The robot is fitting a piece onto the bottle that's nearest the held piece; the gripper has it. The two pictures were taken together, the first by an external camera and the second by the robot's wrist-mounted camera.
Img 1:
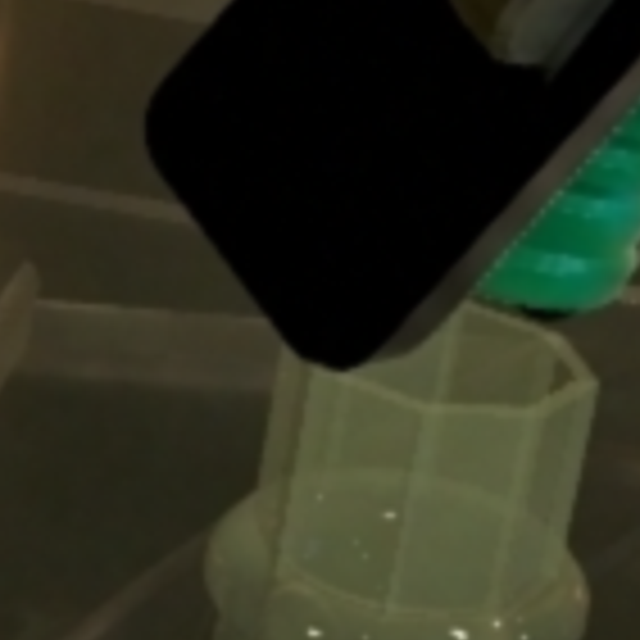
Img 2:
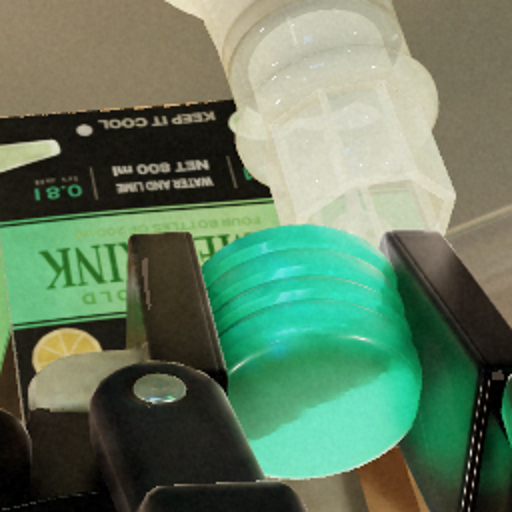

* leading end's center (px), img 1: [447, 226]
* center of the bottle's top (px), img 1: [443, 351]
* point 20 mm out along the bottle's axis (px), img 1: [502, 54]
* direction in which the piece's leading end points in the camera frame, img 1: [-0.41, 0.89, 0.21]
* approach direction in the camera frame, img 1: [-0.21, 0.94, 0.26]
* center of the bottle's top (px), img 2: [371, 227]
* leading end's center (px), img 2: [289, 299]
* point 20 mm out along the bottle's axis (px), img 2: [420, 371]
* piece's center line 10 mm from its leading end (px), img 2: [301, 362]
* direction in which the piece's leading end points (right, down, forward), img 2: [-0.04, -0.67, 0.75]
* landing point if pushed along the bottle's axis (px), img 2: [280, 270]
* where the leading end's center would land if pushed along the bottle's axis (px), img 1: [436, 284]
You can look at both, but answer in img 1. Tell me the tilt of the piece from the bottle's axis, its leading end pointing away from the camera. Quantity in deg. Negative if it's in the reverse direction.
-1
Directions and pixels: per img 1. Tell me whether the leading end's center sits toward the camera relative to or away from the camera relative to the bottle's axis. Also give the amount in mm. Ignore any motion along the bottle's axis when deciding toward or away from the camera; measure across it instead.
12.1 mm away
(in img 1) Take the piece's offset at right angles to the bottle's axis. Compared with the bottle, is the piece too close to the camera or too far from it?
Too far
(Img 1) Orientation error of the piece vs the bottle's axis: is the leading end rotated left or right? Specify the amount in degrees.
12° left
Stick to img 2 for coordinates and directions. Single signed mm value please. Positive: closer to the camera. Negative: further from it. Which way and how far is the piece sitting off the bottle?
-3.3
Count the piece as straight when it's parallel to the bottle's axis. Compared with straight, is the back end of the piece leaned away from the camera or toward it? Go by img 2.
Toward the camera
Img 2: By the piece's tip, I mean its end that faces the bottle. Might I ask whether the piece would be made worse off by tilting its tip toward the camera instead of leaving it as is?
No
